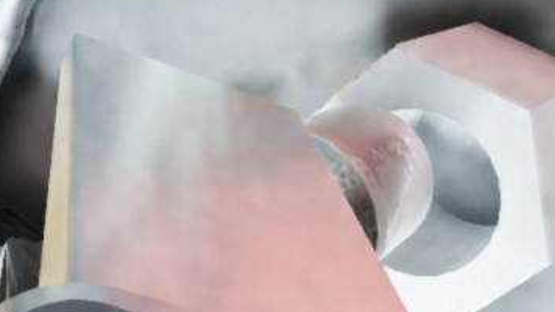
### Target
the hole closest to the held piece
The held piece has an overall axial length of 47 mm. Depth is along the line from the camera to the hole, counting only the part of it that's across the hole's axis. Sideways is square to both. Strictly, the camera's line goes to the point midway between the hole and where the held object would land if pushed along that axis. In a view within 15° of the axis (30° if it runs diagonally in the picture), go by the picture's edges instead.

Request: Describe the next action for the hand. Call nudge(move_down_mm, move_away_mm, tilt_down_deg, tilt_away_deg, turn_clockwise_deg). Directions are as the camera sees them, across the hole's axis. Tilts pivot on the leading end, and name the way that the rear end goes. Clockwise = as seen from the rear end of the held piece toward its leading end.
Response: nudge(5.4, 0.1, -1, 4, 0)
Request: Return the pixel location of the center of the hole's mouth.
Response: (415, 194)
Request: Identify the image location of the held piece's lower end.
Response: (360, 177)
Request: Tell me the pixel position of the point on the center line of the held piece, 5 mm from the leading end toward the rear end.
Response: (345, 185)
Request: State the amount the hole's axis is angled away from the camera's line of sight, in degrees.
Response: 27
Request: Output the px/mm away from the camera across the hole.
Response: 6.6
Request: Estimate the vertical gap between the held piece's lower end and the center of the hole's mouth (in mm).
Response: 12
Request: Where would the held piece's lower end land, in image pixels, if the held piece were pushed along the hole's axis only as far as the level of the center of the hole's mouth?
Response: (397, 159)
